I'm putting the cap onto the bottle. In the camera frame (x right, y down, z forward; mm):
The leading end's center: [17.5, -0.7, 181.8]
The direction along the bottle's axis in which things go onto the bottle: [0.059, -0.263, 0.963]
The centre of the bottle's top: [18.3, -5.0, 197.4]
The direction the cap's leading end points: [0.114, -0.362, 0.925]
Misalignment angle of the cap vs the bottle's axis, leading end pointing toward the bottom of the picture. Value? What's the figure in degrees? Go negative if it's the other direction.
-6

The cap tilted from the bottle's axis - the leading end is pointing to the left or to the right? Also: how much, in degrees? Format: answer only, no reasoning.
right, 3°

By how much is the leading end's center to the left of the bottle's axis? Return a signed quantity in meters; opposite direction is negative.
0.000
